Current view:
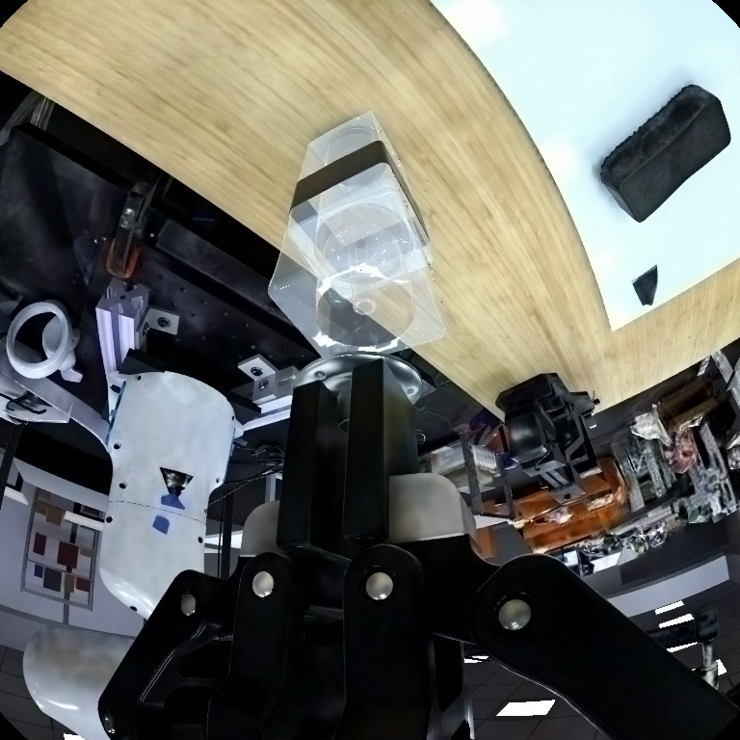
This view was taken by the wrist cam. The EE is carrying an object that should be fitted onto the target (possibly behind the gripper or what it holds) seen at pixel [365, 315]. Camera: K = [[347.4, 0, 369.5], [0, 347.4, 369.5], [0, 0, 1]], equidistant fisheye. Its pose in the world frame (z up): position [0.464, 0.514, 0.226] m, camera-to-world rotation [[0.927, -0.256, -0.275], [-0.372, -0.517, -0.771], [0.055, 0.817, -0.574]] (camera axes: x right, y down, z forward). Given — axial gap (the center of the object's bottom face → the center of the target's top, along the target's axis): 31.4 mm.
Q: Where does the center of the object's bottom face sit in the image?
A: (357, 390)

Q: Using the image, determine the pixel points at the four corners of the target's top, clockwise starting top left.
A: (262, 290), (414, 232), (451, 338), (332, 372)

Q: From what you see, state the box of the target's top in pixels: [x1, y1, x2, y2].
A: [262, 232, 451, 372]

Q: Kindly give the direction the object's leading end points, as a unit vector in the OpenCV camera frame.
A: [-0.06, -0.82, 0.58]

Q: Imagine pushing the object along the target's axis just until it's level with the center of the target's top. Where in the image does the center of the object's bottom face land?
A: (354, 301)

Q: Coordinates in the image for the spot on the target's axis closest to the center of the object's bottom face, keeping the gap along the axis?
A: (371, 403)

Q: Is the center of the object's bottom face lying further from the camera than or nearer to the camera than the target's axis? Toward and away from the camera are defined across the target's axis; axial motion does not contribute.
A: Nearer

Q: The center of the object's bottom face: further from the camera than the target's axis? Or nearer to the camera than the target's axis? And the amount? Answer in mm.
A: 6 mm nearer

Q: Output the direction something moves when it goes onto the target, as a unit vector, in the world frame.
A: [0.00, 0.00, -1.00]

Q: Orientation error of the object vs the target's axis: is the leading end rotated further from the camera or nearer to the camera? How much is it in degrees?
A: 0 degrees

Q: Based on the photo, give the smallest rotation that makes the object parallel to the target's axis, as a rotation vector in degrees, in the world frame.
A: [0, 0, 0]
